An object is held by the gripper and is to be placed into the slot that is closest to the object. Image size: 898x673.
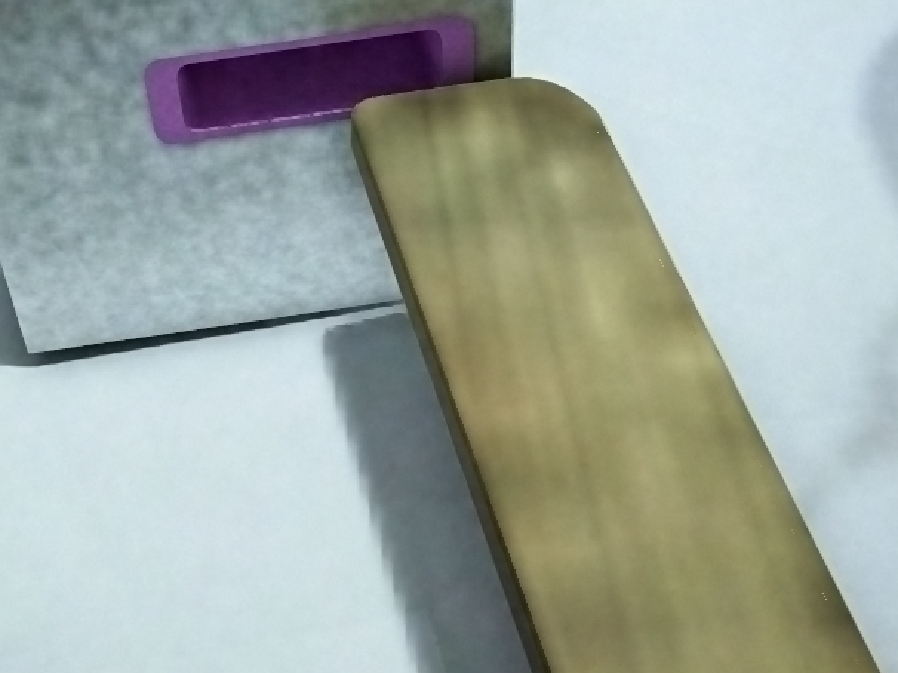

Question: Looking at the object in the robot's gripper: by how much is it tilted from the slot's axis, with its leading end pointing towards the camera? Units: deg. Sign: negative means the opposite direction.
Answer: 4
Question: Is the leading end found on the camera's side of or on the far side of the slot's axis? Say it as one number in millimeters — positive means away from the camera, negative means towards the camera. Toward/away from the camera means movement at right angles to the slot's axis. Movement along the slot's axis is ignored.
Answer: 8
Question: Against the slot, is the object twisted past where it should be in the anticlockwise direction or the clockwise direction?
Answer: clockwise
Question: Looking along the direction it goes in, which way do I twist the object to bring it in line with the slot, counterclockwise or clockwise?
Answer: Twist it 4° counterclockwise.
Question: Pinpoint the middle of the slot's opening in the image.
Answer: (311, 81)
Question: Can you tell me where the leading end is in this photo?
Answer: (463, 98)
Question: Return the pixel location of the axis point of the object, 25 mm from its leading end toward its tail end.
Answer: (516, 233)
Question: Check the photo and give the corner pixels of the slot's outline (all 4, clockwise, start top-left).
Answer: (174, 65), (441, 27), (443, 97), (186, 134)
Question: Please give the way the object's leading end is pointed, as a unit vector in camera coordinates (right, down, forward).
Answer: [-0.11, -0.66, 0.74]
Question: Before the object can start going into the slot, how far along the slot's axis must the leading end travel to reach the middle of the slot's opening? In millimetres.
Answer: 2 mm
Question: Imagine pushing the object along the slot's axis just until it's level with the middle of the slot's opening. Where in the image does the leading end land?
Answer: (460, 91)
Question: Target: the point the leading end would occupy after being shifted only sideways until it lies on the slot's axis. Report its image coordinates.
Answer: (313, 89)
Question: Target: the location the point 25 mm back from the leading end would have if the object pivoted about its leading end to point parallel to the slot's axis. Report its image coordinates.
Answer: (514, 221)
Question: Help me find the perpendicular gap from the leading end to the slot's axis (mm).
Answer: 19
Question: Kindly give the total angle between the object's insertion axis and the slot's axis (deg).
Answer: 4
